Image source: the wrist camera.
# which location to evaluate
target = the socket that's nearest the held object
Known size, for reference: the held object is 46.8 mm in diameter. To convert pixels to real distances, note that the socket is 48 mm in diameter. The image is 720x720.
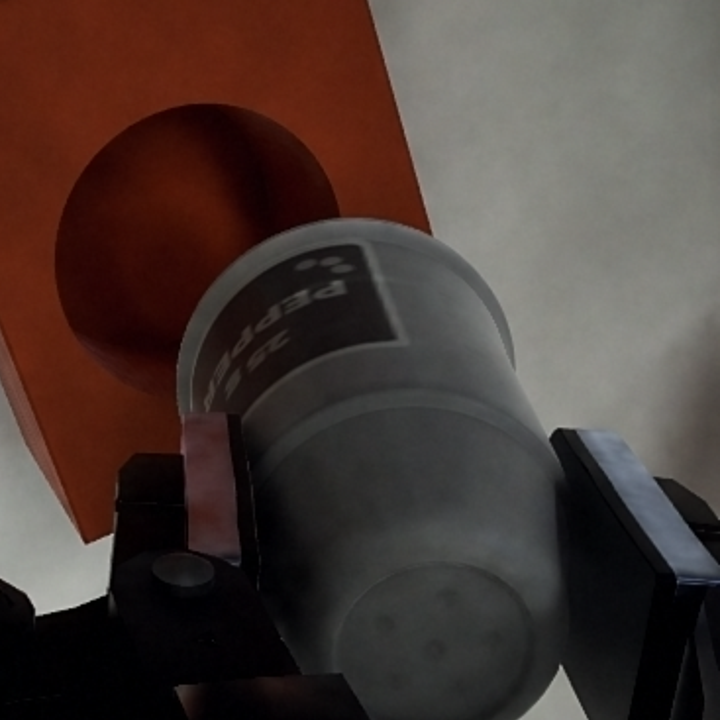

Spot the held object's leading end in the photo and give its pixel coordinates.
(342, 377)
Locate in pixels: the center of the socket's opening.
(201, 255)
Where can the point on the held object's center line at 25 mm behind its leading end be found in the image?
(367, 450)
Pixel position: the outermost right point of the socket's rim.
(342, 249)
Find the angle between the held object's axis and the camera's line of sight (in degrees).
22
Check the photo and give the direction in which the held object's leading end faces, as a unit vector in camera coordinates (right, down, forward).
[0.04, -0.38, 0.92]
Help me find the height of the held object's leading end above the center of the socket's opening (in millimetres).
35.9
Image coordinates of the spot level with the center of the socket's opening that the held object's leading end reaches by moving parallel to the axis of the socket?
(259, 320)
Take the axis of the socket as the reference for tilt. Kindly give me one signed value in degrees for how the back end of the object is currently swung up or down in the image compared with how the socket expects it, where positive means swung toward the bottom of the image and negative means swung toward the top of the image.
+6°
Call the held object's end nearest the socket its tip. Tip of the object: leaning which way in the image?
Right
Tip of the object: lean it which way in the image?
Left
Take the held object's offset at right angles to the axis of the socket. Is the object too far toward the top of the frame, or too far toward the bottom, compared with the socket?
Too far toward the bottom
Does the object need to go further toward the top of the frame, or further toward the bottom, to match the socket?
Further toward the top
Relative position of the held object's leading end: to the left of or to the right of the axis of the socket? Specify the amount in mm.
10.1 mm right
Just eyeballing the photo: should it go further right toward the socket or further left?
It should go further left.
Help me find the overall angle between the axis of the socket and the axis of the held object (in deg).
16
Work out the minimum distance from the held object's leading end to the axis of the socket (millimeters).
15.0
